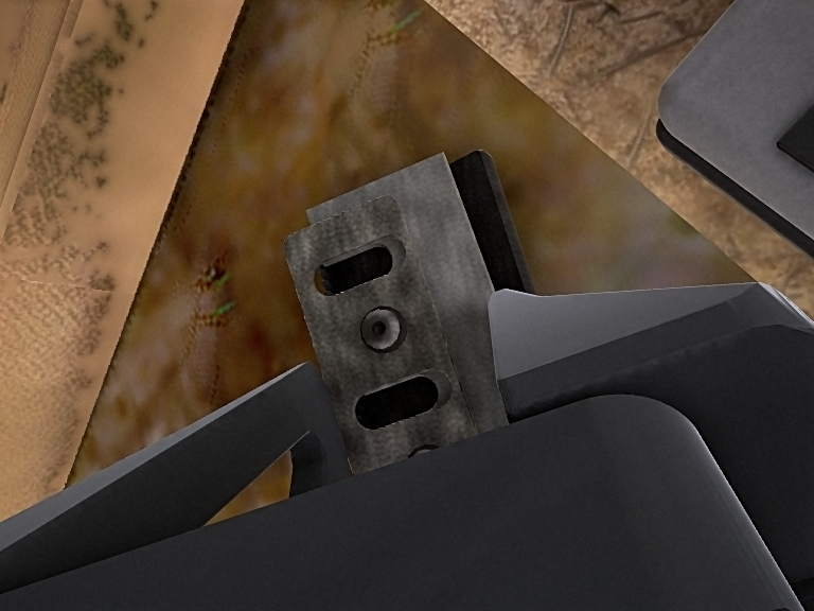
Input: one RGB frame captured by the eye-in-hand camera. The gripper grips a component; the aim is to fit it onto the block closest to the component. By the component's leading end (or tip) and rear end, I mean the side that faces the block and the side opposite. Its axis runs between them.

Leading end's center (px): (430, 391)
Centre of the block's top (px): (449, 392)
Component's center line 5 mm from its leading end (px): (424, 391)
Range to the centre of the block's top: 13.6 cm
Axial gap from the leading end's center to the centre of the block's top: 8.4 mm
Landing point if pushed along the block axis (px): (451, 391)
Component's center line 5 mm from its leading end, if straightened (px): (416, 391)

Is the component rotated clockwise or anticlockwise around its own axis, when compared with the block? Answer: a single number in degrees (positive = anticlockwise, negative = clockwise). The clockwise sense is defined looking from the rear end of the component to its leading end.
1

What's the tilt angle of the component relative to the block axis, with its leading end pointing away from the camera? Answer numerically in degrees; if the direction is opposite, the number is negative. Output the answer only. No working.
17
